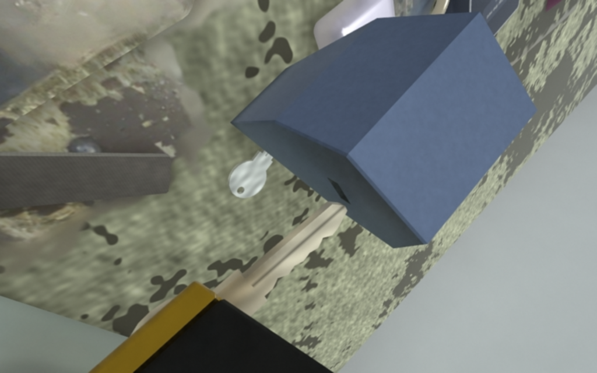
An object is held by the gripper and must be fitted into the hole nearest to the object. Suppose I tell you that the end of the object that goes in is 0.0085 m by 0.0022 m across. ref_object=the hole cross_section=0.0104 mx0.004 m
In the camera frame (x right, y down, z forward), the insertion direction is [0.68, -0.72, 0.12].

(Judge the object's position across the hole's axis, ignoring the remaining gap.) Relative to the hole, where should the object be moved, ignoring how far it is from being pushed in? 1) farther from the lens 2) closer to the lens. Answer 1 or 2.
1

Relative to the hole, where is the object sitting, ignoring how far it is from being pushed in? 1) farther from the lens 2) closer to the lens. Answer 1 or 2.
2

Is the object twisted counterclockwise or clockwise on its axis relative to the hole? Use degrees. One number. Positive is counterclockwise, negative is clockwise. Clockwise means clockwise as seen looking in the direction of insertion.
11

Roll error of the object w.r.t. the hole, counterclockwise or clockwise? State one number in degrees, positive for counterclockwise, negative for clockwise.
11

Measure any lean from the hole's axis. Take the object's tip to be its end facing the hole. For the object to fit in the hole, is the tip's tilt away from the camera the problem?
Yes

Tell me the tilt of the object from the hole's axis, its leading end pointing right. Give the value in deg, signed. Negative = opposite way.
6

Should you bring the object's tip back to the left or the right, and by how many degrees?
The left, 6°
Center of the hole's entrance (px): [339, 191]
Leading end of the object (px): [343, 205]
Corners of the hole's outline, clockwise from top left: [328, 178], [338, 184], [349, 203], [340, 197]
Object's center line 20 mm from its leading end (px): [287, 254]
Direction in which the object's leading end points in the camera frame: [0.76, -0.62, 0.22]
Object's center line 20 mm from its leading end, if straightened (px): [293, 261]
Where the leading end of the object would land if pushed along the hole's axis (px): [351, 196]
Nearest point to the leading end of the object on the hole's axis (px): [331, 200]
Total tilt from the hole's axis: 9°
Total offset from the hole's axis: 0.6 cm
